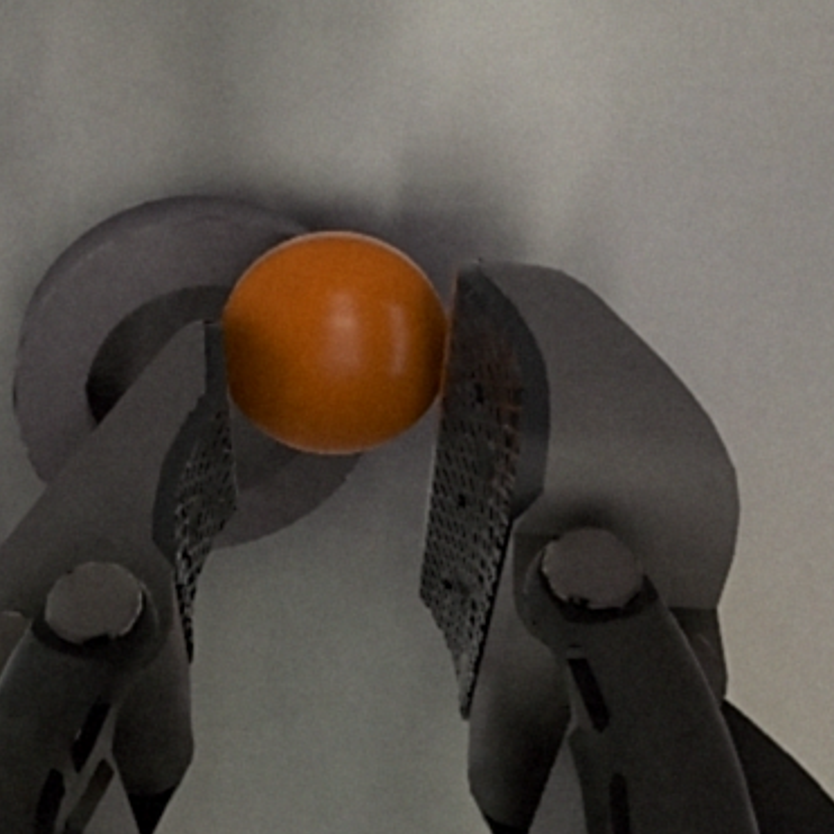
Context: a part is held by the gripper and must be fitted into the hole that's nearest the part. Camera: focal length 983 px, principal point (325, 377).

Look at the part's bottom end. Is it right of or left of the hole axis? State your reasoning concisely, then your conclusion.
Leading end at (333, 333), hole at (207, 398)
Gap along the axis ≈ 6.2 mm
Pushed straight in, it lands at (323, 316)
Its miss has a component of 138.3 px right
Scale that way ≈ 7.07 px/mm
Offset = 138.3 / 7.07 = 19.6 mm
Final answer: Right

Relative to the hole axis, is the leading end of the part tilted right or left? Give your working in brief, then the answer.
Leading end at (333, 333)
10 mm back along its center line: (334, 363)
If it were straight, that would be at (351, 364)
The difference has a component of 16.1 px left
At about 7.91 px/mm, that's 16.1 / 7.91 = 2.0 mm
Its back end leans asin(2.0 / 10) = 12° that way, so its leading end points right
Final answer: Right

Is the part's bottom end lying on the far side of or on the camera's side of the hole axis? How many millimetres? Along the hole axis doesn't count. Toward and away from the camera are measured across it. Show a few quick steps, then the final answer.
Leading end at (333, 333), hole at (207, 398)
Gap along the axis ≈ 6.2 mm
Pushed straight in, it lands at (323, 316)
Its miss has a component of 31.4 px towards the camera
Scale that way ≈ 6.35 px/mm
Offset = 31.4 / 6.35 = 4.9 mm
Final answer: 4.9 mm to the camera's side

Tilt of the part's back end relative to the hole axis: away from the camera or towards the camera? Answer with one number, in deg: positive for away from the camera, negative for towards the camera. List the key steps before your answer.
If it were straight, the part would be seen about 27° from end-on
It's seen about 22° from end-on
Its back end leans 27 - 22 = 5° towards the camera, so its leading end points away from the camera
Final answer: -5

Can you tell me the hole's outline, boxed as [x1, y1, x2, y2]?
[85, 286, 323, 499]

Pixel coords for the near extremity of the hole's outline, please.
(160, 295)

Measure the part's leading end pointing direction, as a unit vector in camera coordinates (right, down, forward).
[0.00, -0.41, 0.91]

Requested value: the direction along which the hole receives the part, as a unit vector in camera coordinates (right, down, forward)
[-0.22, -0.42, 0.88]
